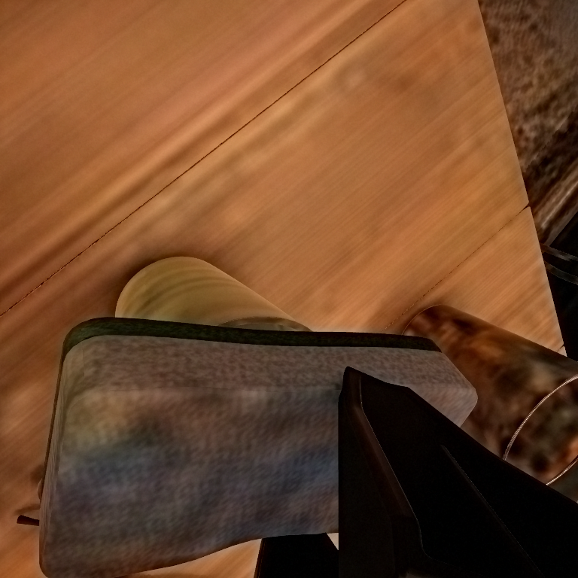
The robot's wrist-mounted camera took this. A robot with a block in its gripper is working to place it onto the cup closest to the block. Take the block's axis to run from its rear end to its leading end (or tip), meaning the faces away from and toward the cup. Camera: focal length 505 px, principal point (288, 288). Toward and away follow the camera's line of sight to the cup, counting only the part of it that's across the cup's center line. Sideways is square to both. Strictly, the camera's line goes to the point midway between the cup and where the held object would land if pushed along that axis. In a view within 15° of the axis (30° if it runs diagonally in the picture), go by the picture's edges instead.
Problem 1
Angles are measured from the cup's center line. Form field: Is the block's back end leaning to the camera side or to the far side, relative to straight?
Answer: The back end leans 6° to the far side.
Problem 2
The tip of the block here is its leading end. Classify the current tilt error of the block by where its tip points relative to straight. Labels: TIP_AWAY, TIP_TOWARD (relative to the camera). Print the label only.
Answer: TIP_TOWARD
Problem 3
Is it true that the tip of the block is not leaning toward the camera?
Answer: No
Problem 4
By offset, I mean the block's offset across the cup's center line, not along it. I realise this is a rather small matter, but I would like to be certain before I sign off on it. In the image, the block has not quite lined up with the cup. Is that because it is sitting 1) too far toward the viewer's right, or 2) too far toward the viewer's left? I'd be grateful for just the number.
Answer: 1
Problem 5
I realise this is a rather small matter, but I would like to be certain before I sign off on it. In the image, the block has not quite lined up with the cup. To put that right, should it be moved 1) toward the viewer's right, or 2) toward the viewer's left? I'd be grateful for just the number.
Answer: 2
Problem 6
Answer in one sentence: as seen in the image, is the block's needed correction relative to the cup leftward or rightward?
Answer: Its needed correction is leftward.
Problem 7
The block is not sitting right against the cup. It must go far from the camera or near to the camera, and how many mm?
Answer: Far from the camera, by 8.9 mm.
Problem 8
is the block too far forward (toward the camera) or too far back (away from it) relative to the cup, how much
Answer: too far forward, 8.9 mm
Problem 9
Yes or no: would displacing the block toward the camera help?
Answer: No
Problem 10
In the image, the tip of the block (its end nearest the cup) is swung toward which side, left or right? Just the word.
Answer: right
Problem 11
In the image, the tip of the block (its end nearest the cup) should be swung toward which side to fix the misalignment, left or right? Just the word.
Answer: left
